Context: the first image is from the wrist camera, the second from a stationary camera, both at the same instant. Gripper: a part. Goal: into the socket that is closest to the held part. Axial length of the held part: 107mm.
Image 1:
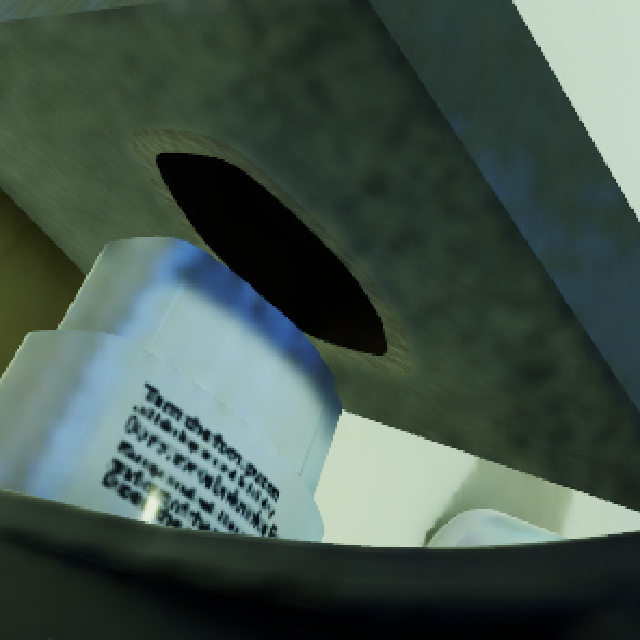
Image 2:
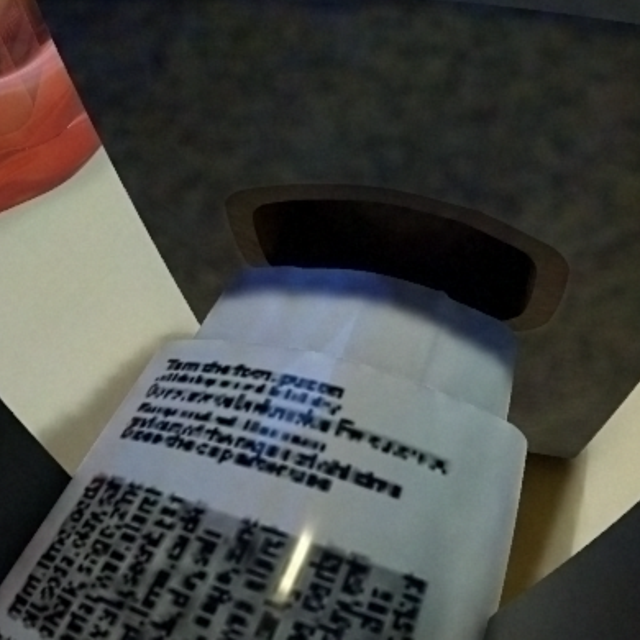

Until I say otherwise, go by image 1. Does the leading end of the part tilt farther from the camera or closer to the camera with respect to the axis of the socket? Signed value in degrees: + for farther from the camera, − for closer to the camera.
+10
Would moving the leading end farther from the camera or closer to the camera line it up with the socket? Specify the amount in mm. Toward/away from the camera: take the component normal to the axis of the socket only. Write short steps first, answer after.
Image 1: leading end at x=225, y=332, socket at x=272, y=257
Image 2: leading end at x=367, y=338, socket at x=389, y=266
Let g be the gap along the axis, d the offset away from image 1's camera, and s the offset to the right in image 1
s ≈ 0.3 mm
In image 1 it looks 11.6 mm out along the axis: 0.93 g + 0.35 d = 11.6
In image 2 it looks 0.1 mm across the axis (right is positive): 0.78 d + 0.63 s = 0.1
Solving: g = 12.5 mm, d = -0.1 mm
So: 0.1 mm farther
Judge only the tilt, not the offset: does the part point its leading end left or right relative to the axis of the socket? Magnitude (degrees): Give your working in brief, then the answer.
Leading end at x=225, y=332
20 mm back along its center line: x=164, y=474
If it were straight, that would be at x=138, y=465
The difference has a component of 25.7 px right
At about 8.45 px/mm, that's 25.7 / 8.45 = 3.0 mm
Its back end leans asin(3.0 / 20) = 9° that way, so its leading end points left
So: 9° left
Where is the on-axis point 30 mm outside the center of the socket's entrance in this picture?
x=148, y=447
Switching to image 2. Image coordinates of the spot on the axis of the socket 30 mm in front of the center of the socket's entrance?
x=325, y=459
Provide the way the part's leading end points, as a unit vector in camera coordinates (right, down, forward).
[0.34, -0.54, 0.77]
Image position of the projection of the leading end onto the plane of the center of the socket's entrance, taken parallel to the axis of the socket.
x=390, y=265
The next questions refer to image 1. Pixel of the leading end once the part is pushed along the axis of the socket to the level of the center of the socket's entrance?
x=274, y=258
